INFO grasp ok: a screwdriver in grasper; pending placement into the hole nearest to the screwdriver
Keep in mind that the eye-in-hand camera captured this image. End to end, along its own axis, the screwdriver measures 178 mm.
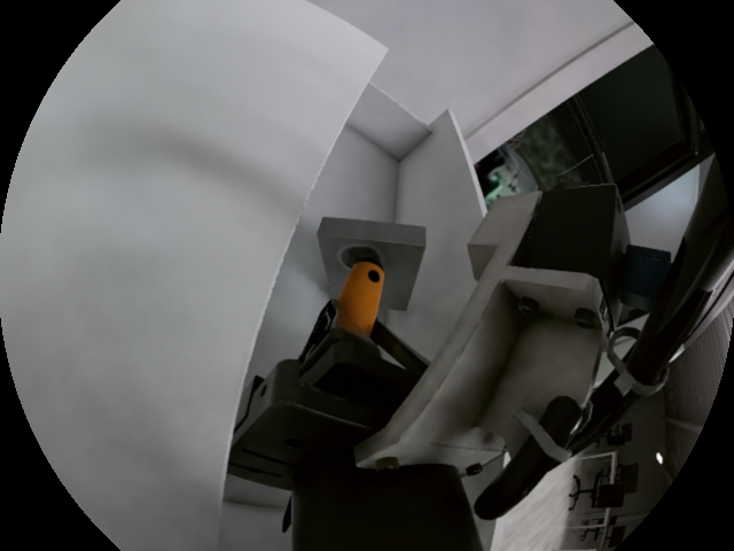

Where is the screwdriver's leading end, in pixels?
(370, 265)

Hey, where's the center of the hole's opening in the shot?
(360, 259)

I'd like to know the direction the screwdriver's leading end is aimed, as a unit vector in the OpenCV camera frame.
[0.26, -0.79, 0.56]

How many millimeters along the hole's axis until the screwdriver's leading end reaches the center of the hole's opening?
5.6 mm

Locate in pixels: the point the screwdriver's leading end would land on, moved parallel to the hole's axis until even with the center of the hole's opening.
(371, 258)

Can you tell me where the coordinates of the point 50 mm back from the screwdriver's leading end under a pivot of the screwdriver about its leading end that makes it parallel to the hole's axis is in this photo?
(359, 332)

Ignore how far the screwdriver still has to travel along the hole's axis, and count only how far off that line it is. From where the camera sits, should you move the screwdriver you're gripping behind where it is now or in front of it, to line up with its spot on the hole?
Behind

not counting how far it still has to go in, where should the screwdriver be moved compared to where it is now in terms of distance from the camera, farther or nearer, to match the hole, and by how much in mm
farther, 2.8 mm

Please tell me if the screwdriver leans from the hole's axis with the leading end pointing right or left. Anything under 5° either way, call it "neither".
Right

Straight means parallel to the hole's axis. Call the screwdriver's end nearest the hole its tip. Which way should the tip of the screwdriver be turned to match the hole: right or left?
Left
